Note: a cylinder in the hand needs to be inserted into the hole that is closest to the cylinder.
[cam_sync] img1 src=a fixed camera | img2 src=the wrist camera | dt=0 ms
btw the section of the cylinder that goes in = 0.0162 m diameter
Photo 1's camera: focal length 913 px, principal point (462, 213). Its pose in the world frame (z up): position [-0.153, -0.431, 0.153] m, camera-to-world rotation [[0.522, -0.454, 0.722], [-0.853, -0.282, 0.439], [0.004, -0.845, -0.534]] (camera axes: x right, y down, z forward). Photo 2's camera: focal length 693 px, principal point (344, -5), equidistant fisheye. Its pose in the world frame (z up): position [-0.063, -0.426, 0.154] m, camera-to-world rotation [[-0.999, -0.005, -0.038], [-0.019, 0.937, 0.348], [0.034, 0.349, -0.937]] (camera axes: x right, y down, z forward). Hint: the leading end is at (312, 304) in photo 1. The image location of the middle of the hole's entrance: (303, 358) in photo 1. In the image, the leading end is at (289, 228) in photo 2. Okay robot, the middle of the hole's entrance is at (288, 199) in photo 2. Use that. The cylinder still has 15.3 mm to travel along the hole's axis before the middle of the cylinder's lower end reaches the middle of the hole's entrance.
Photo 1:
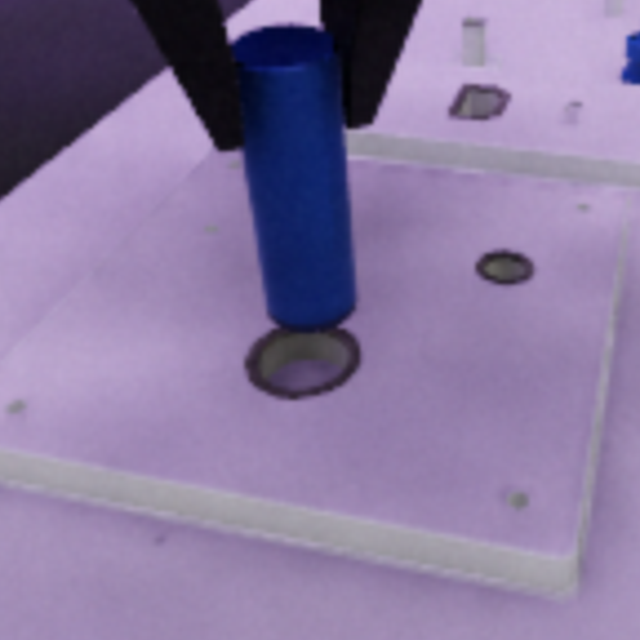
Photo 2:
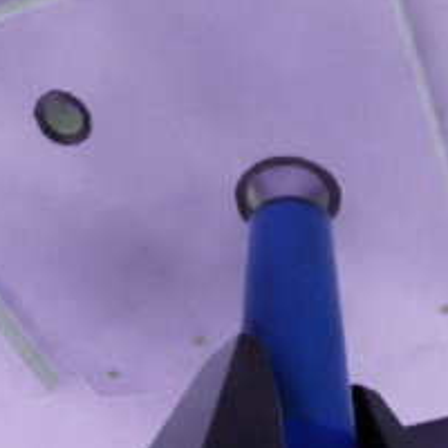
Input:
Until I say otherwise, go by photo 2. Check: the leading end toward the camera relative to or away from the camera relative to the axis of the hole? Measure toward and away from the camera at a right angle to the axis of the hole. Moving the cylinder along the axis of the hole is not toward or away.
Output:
Toward
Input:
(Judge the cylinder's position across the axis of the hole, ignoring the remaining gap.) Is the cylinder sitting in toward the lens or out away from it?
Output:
in
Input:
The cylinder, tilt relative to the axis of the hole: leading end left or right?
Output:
Left
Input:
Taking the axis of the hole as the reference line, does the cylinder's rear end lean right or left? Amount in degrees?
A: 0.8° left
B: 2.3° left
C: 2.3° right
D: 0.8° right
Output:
C
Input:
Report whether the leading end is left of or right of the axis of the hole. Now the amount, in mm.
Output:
Right, 0.7 mm
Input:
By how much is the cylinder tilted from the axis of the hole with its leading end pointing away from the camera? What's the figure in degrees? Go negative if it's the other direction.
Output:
1.4
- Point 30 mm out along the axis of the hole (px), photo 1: (287, 225)
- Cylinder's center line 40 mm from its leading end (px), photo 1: (288, 104)
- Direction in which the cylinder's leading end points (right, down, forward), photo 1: [0.00, 0.82, 0.57]
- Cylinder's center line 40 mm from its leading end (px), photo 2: (293, 398)
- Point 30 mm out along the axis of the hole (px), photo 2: (282, 301)
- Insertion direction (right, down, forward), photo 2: [-0.03, -0.35, 0.94]
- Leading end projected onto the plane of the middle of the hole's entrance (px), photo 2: (292, 181)
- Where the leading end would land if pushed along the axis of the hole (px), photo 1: (319, 369)
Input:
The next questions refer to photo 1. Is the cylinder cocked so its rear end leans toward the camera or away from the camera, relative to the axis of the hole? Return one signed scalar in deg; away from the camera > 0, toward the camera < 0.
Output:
-2.6
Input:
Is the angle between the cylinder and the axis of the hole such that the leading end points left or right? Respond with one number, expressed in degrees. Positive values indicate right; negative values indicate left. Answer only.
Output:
0.7
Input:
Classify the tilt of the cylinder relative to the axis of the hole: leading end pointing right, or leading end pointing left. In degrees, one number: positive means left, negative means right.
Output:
-0.7
